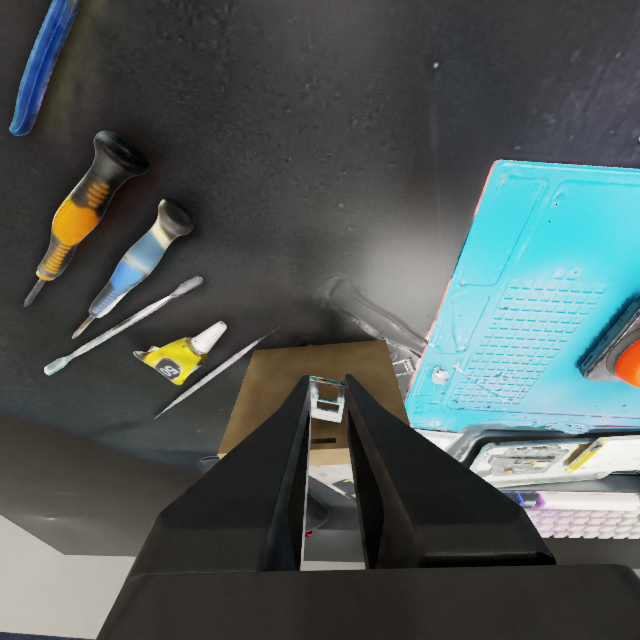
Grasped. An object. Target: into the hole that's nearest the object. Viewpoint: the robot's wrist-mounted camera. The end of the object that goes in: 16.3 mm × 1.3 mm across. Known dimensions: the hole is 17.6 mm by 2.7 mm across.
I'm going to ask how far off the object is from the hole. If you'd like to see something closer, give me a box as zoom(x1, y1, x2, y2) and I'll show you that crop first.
zoom(240, 330, 390, 480)
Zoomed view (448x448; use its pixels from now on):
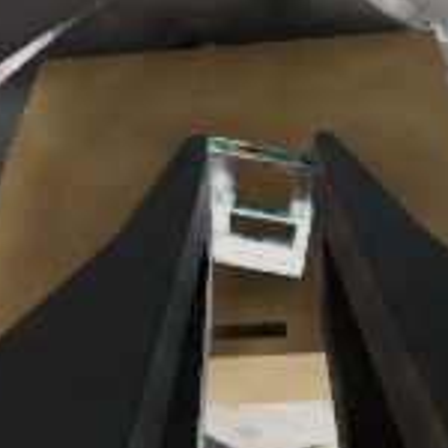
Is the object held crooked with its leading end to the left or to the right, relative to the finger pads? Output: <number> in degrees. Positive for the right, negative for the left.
-2
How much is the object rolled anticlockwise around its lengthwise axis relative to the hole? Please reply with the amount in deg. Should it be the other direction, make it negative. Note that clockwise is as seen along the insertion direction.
-10
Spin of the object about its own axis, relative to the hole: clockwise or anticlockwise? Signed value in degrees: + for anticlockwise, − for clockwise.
-10
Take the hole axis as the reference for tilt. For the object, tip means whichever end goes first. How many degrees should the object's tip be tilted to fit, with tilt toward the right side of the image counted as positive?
6°
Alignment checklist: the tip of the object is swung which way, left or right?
left
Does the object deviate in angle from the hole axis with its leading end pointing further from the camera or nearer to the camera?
Further
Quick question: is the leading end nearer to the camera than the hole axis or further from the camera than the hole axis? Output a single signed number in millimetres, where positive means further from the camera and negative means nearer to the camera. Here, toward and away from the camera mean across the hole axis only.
6.9
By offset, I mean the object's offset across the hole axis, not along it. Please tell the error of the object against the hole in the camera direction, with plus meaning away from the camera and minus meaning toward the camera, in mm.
+6.9 mm
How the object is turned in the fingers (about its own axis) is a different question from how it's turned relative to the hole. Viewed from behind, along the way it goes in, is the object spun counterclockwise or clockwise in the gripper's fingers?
clockwise
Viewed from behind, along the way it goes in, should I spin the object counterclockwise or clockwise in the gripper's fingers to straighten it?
counterclockwise
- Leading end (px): (256, 266)
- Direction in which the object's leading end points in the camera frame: [-0.02, 0.70, 0.71]
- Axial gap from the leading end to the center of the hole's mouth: 6.9 mm
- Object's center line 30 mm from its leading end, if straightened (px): (234, 149)
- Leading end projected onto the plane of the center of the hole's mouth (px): (261, 289)
